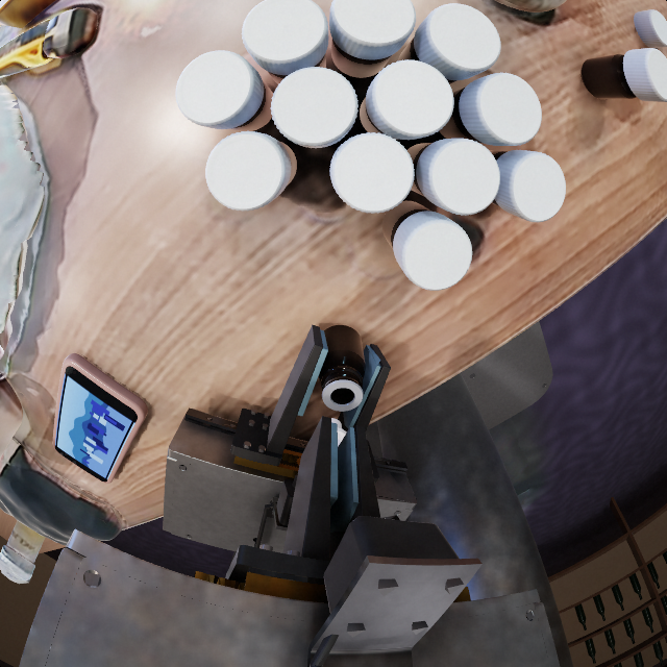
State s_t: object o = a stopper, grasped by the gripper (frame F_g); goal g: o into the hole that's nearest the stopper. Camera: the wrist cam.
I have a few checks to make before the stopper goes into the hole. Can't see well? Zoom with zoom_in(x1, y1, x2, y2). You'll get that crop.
zoom_in(270, 360, 380, 470)
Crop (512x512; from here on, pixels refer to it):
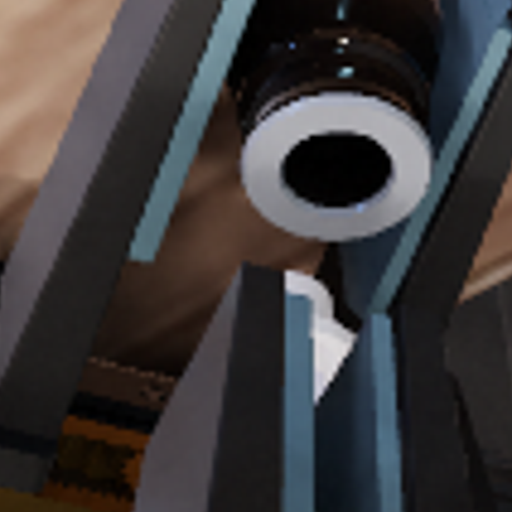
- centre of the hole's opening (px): (337,174)
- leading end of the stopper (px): (284,306)
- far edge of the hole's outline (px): (337,214)
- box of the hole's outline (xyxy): [282, 133, 392, 214]
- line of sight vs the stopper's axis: 42°
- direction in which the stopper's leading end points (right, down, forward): [-0.02, -0.44, 0.90]
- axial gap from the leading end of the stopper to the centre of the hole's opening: 3 mm
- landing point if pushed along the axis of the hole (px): (284,288)
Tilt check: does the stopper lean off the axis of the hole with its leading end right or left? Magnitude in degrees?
0°
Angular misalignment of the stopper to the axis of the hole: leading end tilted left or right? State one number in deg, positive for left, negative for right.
0
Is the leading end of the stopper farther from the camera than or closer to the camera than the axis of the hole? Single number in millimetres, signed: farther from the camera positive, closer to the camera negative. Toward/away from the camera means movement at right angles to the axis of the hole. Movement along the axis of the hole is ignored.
16
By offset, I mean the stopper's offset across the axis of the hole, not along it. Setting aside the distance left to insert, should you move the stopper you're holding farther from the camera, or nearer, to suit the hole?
Nearer
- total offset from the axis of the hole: 17 mm
